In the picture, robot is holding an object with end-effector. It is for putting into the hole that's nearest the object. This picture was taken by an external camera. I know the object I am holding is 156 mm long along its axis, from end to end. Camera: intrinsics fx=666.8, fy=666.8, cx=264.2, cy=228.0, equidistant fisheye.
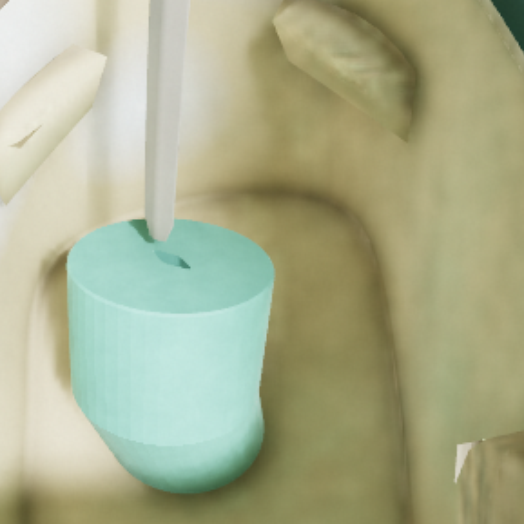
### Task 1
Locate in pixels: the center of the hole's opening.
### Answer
[171, 259]
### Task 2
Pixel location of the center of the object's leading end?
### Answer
[157, 238]
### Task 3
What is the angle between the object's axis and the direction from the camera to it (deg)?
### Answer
56
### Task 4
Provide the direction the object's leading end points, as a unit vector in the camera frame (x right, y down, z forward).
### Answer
[-0.10, 0.84, 0.53]
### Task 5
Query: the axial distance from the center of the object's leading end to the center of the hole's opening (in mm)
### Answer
4.2
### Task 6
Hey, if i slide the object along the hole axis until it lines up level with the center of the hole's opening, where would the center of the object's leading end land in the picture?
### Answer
[156, 255]
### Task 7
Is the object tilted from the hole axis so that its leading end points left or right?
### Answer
Right
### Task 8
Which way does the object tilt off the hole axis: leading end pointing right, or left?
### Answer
Right
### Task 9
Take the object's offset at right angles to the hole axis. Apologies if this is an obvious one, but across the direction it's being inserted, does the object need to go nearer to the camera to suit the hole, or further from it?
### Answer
nearer
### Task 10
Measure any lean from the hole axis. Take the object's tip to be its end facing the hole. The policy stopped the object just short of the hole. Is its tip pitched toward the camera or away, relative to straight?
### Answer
Its tip is pitched away from the camera.
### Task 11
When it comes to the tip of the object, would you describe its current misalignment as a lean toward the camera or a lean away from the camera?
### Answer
Away
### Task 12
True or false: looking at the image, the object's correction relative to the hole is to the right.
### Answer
True
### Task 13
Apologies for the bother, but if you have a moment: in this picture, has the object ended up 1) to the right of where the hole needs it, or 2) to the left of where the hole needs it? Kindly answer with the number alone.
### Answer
2
